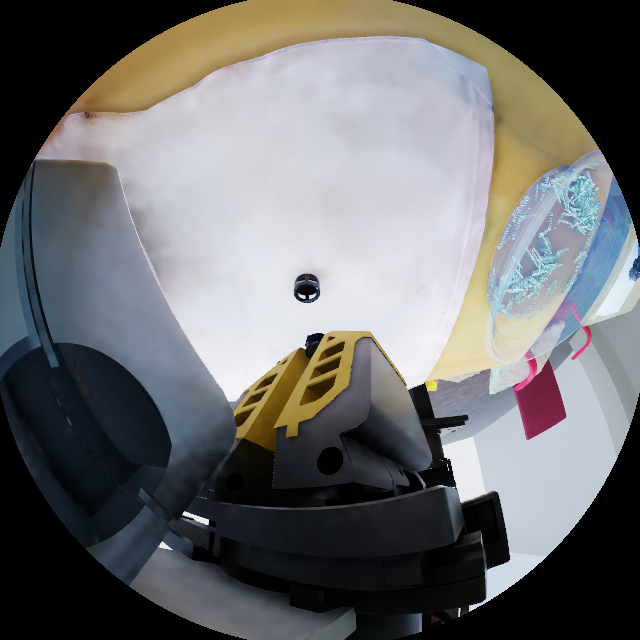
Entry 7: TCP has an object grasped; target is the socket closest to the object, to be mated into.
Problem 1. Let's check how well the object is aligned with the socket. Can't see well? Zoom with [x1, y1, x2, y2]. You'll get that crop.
[250, 250, 370, 370]
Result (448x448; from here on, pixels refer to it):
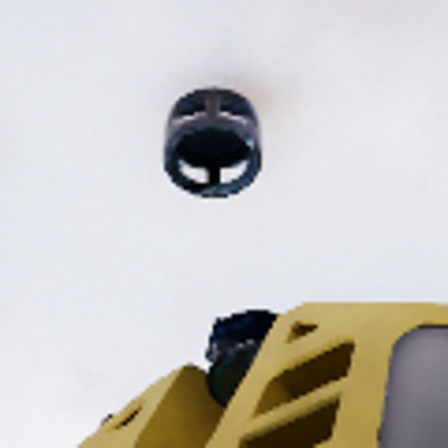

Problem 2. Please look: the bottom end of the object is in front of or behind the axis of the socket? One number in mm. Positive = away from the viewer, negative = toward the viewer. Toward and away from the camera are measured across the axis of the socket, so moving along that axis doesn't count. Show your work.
Leading end at (257, 344), socket at (212, 162)
Gap along the axis ≈ 34.0 mm
Pushed straight in, it lands at (252, 179)
Its miss has a component of 16.7 px away from the viewer
Scale that way ≈ 4.74 px/mm
Offset = 16.7 / 4.74 = 3.5 mm
=> 3.5

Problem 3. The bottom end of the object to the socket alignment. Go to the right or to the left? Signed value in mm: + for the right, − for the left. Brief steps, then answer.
Leading end at (257, 344), socket at (212, 162)
Gap along the axis ≈ 34.0 mm
Pushed straight in, it lands at (252, 179)
Its miss has a component of 40.0 px to the right
Scale that way ≈ 6.2 px/mm
Offset = 40.0 / 6.2 = 6.5 mm
=> -6.5

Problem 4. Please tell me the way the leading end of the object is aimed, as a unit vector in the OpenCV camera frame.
[0.00, -0.63, 0.78]

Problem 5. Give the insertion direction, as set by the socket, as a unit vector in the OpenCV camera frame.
[-0.02, -0.72, 0.69]
